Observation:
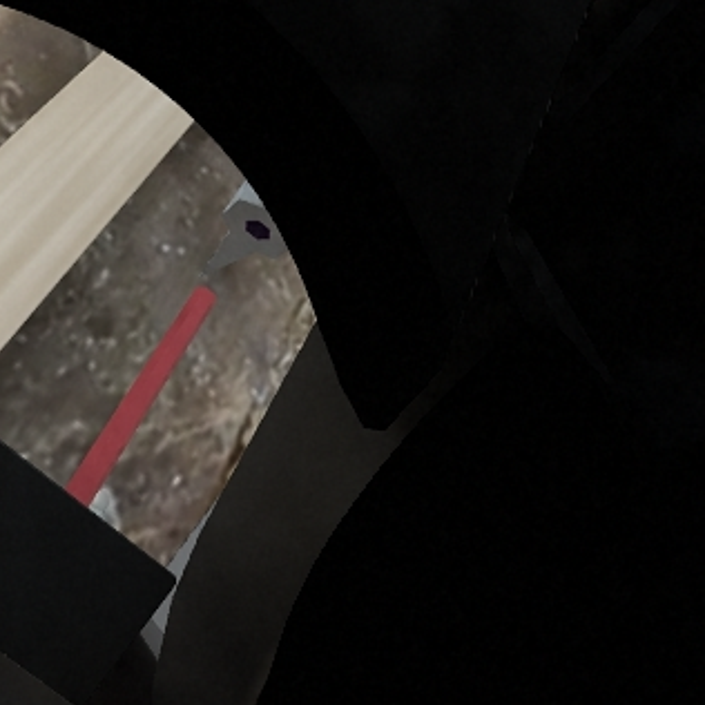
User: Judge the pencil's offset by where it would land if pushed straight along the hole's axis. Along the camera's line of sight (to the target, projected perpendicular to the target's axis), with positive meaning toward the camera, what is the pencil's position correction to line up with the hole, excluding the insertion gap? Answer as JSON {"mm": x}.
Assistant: {"mm": 4}
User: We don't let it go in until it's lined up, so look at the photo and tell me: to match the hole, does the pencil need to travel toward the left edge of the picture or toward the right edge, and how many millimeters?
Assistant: Toward the right edge, 2 mm
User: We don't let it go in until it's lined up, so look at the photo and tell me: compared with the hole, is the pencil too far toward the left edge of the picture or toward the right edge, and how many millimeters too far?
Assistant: Toward the left edge, 2 mm
